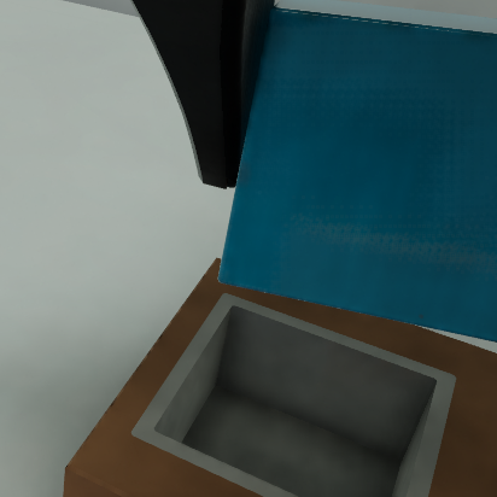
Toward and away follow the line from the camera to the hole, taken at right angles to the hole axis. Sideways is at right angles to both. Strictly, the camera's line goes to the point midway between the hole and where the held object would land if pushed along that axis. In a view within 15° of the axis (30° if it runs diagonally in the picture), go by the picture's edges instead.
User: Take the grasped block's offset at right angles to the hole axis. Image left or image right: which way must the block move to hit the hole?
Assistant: Image left
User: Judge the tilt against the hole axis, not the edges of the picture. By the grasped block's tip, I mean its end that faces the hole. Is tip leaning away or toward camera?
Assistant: toward
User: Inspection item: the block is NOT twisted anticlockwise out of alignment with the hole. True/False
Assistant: False
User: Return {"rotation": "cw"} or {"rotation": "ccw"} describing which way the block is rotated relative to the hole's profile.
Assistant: {"rotation": "ccw"}
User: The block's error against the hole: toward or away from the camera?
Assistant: Away
